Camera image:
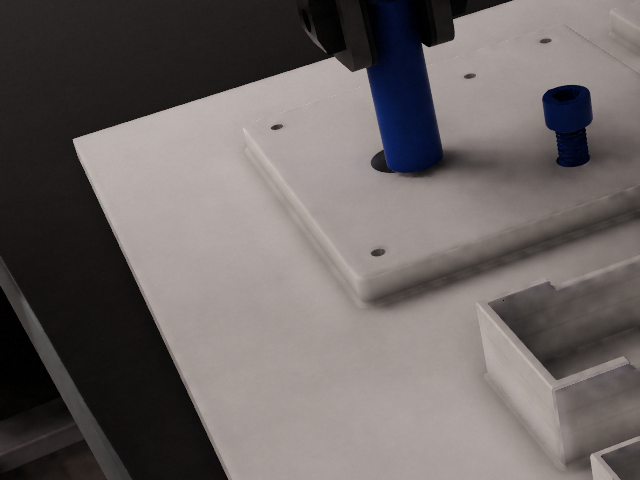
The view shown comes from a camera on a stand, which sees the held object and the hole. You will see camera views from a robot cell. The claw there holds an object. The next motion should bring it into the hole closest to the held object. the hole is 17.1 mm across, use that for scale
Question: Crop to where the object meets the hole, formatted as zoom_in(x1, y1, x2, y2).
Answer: zoom_in(270, 0, 550, 280)
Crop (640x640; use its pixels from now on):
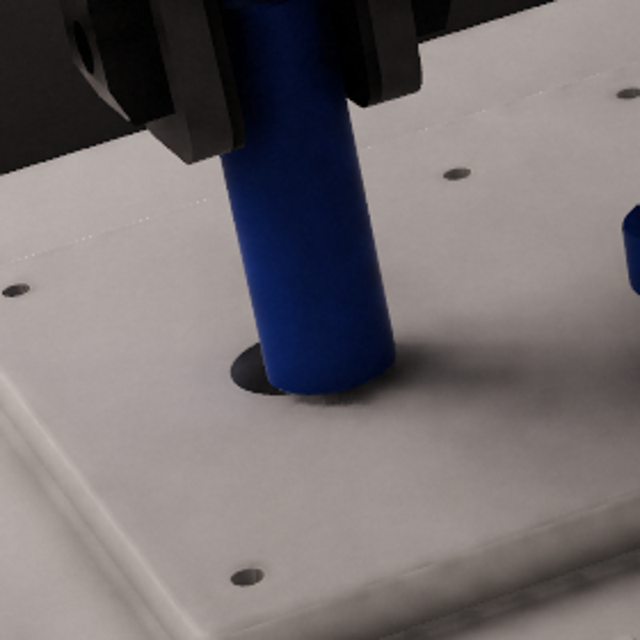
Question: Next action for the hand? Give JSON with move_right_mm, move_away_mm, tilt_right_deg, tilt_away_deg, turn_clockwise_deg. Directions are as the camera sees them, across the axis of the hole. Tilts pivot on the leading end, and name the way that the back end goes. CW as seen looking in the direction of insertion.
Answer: {"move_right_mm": -3.8, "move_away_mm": 5.2, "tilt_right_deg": 1, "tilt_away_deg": -4, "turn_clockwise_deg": 0}
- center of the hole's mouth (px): x=299, y=360
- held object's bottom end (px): x=332, y=368
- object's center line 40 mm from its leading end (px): x=268, y=59
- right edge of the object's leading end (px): x=397, y=354
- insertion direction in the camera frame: [0.19, 0.85, 0.48]
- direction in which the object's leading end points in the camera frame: [0.21, 0.88, 0.43]
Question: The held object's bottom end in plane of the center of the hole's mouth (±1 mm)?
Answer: yes
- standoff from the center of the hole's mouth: 0.7 mm
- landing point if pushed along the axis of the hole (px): x=333, y=373
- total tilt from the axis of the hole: 4 degrees
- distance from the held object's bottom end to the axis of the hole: 6.4 mm
